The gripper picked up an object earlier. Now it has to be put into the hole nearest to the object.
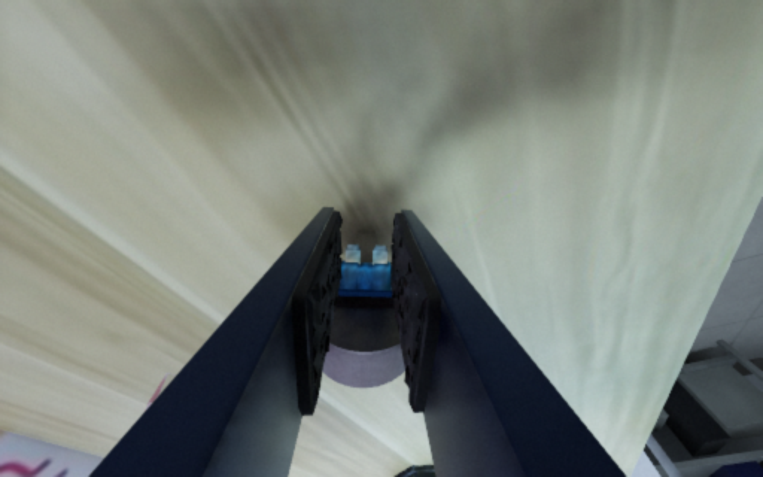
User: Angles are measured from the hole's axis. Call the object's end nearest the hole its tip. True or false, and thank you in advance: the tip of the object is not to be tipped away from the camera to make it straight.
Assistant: False
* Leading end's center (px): (365, 292)
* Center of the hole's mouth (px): (366, 295)
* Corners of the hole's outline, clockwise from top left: (333, 284), (398, 285), (401, 308), (330, 307)
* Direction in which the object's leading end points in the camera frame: [-0.05, 0.93, 0.36]
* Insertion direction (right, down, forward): [-0.06, 0.81, 0.58]
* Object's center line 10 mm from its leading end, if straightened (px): (366, 272)
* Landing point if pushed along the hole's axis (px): (365, 296)
